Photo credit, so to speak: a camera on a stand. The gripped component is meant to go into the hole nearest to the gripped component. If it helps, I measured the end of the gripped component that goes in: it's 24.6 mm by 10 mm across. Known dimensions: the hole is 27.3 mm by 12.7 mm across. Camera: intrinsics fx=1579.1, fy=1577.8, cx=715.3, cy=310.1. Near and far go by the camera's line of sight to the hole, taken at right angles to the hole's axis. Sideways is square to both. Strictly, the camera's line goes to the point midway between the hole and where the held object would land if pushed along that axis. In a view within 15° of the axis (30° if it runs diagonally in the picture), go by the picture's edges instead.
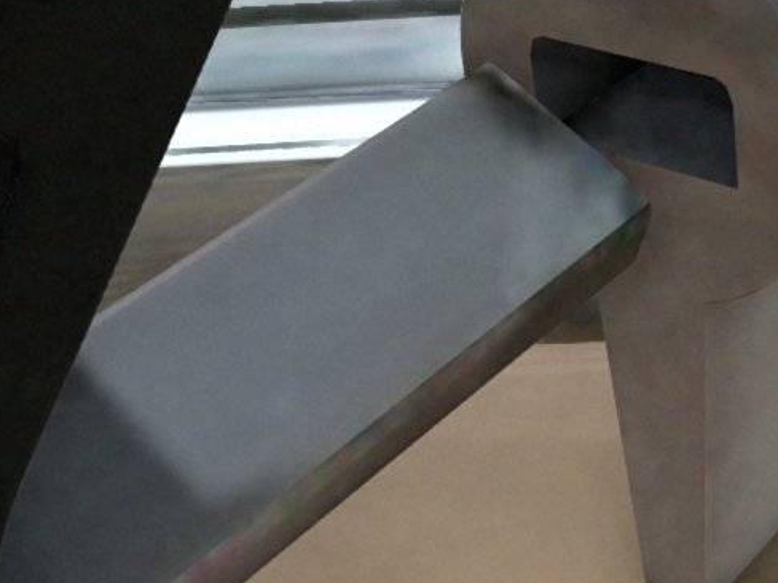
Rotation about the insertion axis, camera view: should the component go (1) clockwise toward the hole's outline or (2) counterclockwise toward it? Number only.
2
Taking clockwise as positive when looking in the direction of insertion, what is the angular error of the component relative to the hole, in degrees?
26.9°
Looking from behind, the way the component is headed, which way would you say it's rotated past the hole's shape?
Clockwise.
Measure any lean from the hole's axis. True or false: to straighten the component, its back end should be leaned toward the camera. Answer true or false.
true
